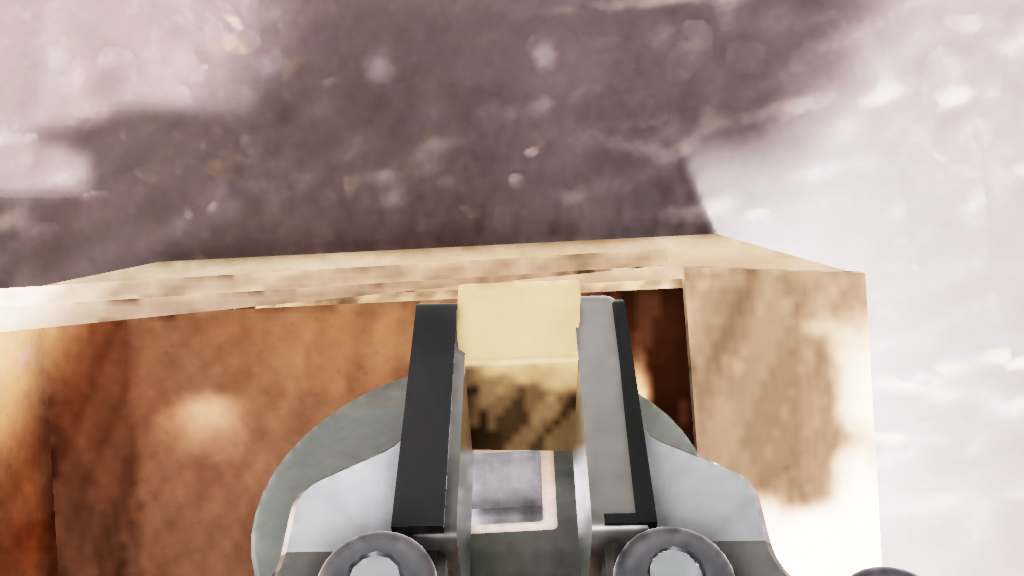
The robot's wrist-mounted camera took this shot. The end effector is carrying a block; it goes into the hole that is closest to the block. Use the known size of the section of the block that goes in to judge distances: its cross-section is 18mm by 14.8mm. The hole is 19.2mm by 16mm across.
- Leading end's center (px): (522, 409)
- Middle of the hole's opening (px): (480, 487)
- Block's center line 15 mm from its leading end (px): (525, 342)
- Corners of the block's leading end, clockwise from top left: (464, 370), (580, 371), (585, 452), (460, 451)
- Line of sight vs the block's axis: 37°
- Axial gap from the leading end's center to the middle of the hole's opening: 14 mm
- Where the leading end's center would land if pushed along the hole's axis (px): (529, 482)
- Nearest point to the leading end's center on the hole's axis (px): (470, 414)

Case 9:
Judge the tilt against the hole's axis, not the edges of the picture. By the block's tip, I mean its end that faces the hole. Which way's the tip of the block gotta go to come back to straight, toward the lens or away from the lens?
Toward

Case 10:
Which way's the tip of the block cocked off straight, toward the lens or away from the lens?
Away

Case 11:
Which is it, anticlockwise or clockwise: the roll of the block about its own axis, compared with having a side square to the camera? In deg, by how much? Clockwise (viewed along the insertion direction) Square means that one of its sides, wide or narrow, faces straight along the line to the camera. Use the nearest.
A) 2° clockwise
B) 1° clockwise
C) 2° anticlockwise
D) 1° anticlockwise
C

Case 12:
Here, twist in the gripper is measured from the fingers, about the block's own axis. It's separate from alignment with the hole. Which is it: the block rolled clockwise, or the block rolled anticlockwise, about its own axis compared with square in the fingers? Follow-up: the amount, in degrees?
Clockwise, 1°

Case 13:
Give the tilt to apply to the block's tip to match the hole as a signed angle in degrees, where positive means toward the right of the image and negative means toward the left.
+4°

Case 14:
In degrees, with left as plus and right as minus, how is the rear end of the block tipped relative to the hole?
-4°
